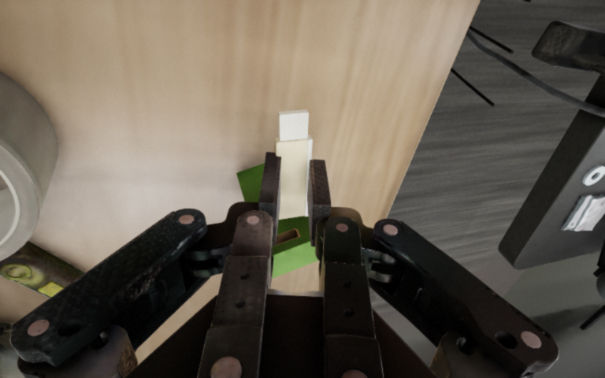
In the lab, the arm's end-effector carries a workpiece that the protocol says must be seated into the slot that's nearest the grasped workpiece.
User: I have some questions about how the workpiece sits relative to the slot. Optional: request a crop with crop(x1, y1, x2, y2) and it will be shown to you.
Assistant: crop(190, 100, 390, 300)
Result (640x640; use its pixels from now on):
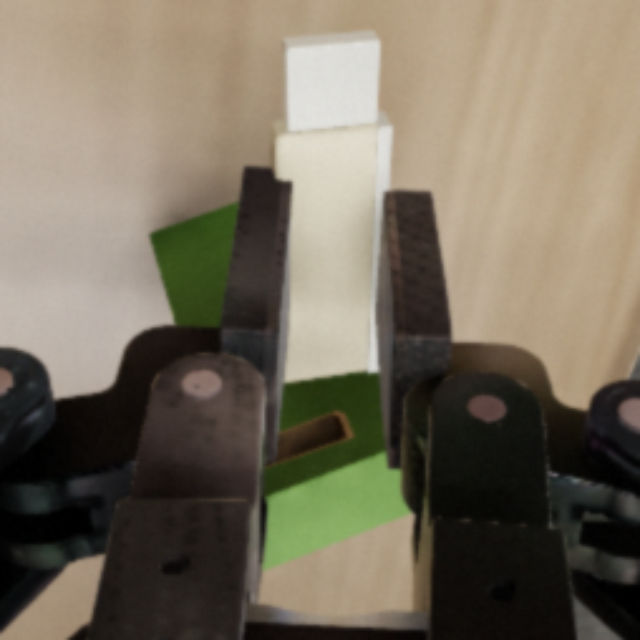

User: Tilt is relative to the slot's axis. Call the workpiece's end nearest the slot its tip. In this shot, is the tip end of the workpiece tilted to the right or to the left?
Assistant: It's tilted to the left.

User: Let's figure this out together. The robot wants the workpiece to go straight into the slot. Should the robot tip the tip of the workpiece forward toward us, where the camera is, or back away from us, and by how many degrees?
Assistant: Back away from us, 2 degrees.

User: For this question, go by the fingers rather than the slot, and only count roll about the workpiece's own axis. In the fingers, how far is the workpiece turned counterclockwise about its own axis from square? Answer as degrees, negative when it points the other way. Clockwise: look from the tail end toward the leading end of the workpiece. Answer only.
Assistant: 14

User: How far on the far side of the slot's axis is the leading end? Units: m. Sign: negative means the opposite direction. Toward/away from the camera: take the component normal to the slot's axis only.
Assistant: -0.004

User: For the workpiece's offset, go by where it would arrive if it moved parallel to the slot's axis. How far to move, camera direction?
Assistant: 4 mm away from the camera.

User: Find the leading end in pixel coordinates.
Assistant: (327, 369)

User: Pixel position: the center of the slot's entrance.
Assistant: (296, 442)

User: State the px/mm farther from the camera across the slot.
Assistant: 4.6

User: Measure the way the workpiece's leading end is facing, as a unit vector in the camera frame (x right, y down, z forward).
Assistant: [-0.02, 0.78, 0.62]

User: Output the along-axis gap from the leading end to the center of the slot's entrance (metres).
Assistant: 0.018

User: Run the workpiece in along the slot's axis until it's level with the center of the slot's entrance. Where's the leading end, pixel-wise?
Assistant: (350, 443)
